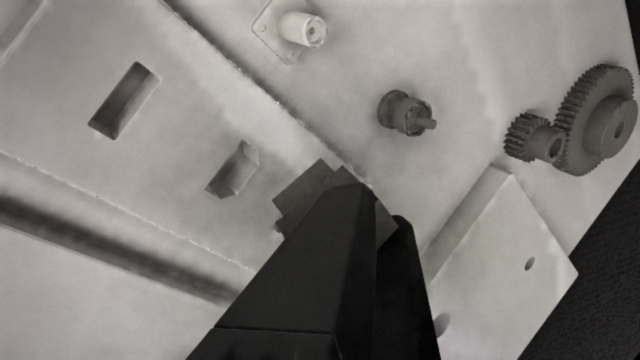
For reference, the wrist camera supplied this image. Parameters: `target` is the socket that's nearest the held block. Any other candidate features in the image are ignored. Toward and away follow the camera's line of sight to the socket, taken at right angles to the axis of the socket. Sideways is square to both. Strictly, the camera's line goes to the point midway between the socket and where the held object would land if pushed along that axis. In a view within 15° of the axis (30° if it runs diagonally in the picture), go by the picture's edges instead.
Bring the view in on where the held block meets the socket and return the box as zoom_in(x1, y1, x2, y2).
zoom_in(190, 80, 390, 280)
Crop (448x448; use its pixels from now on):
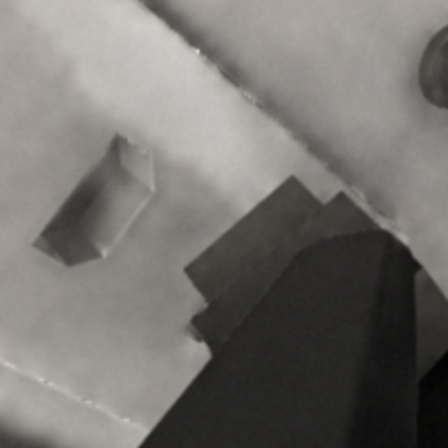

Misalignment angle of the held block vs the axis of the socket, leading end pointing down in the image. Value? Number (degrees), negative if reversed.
-8

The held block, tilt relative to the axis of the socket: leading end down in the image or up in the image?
Up

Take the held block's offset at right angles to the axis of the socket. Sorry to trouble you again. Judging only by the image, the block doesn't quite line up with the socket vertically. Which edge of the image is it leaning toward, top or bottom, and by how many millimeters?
Top, 9.1 mm

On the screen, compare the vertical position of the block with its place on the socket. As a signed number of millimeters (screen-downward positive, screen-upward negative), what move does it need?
+9.1 mm

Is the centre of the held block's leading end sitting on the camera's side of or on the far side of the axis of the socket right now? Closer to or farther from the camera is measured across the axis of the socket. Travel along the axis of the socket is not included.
Far side

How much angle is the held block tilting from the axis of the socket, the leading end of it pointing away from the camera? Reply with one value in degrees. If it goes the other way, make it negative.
2

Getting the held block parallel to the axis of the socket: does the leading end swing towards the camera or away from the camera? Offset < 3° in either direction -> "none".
none

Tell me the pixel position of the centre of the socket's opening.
(102, 207)

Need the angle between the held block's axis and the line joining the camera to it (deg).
39°

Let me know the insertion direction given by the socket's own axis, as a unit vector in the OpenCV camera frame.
[-0.54, -0.38, 0.75]

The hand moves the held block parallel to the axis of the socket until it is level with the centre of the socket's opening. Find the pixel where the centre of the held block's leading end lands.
(151, 161)

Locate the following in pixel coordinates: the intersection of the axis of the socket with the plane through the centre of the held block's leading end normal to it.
(198, 297)
